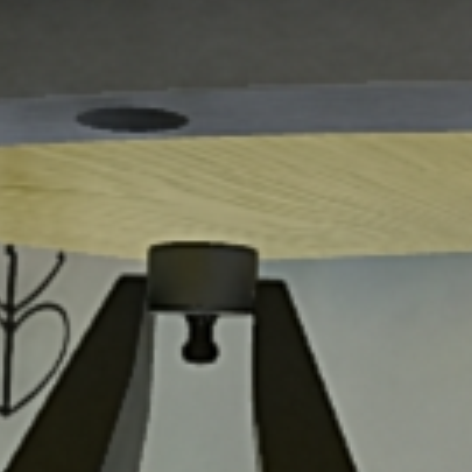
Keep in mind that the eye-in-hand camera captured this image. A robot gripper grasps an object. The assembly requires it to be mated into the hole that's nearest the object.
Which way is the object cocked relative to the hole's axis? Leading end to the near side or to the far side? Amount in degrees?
Far side, 2 degrees
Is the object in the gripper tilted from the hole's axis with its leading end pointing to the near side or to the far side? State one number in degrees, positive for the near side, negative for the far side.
-2
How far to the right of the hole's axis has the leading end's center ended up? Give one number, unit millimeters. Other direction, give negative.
+9.7
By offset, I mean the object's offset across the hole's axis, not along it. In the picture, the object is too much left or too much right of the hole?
Too much right
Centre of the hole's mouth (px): [132, 120]
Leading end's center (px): [203, 247]
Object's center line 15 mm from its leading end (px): [199, 363]
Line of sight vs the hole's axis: 77 degrees
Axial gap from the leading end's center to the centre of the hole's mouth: 17.2 mm
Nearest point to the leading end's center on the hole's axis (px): [129, 248]
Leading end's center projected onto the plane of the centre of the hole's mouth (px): [205, 118]
